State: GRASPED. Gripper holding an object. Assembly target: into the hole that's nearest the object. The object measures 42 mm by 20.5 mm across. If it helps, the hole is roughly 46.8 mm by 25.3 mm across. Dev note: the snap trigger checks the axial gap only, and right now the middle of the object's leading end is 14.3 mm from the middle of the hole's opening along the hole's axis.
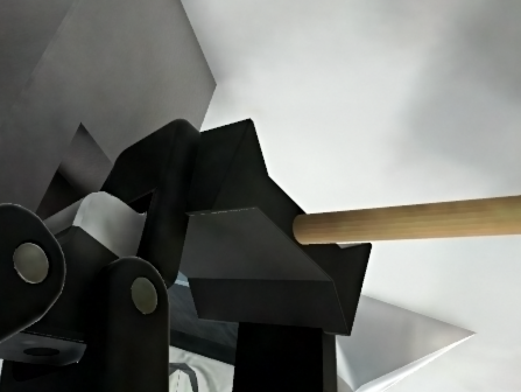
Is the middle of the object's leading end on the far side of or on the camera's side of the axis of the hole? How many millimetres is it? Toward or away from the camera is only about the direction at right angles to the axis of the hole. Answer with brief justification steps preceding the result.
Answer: Leading end at [159, 238], hole at [101, 216]
Gap along the axis ≈ 14.3 mm
Pushed straight in, it lands at [111, 228]
Its miss has a component of 12.0 px away from the camera
Scale that way ≈ 2.07 px/mm
Offset = 12.0 / 2.07 = 5.8 mm
Answer: far side, 5.8 mm
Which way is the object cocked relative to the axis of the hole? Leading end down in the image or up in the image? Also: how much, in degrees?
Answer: down, 10 deg
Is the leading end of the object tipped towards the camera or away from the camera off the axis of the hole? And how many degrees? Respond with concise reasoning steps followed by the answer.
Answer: If it were straight, the object would be seen about 63° from end-on
It's seen about 38° from end-on
Its tail end leans 63 - 38 = 25° towards the camera, so its leading end points away from the camera
Answer: away, 25 deg
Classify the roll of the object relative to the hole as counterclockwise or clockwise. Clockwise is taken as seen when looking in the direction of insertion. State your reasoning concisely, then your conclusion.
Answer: Across its leading end, its midline runs from [141, 275] to [175, 204]
Matched to the hole, that would run from [145, 277] to [172, 202]
So it's rolled about 6° clockwise
Answer: clockwise
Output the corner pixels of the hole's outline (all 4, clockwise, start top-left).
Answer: [80, 122], [151, 215], [119, 297], [32, 218]
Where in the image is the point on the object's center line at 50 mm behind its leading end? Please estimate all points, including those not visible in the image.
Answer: [330, 227]
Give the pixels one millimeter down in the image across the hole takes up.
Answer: 4.0
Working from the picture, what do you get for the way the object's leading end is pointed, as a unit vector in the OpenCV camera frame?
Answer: [-0.60, 0.21, 0.77]
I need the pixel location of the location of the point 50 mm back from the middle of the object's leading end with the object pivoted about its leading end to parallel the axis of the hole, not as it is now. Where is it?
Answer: [373, 283]
